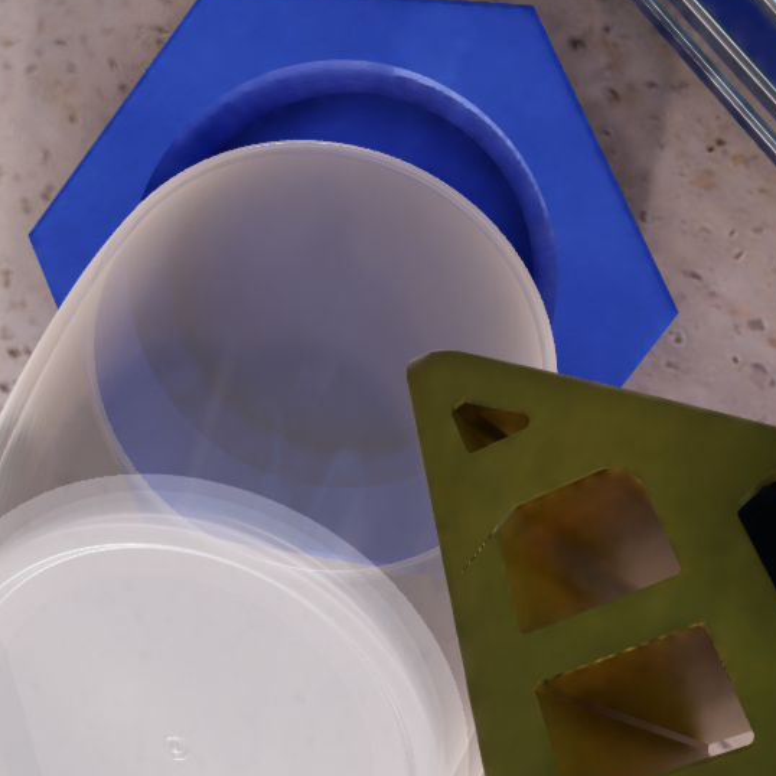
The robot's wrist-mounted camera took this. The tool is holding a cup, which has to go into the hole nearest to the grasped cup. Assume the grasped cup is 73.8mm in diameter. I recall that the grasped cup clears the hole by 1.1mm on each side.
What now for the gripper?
Tilt the cup's tail end 3 degrees right and 19 degrees toward the top of the picture, pivoting on its leading end. Shift the cup 2.5 mm right and 15.3 mm toward the top of the picture. Then push it straight in.
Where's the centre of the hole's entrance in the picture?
x=335, y=271
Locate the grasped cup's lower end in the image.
x=308, y=371
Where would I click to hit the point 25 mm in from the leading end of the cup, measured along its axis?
x=280, y=448
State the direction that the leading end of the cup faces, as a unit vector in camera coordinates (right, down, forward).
[0.23, -0.27, 0.94]
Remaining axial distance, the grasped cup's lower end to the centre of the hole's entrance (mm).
Can't tell exactly when looking along the axis: probably 12 to 33 mm. A side view would help.
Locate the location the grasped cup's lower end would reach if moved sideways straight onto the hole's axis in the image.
x=324, y=272
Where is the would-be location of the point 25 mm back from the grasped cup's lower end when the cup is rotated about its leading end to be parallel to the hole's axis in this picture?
x=290, y=390
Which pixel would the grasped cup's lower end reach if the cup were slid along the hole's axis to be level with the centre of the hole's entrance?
x=321, y=358
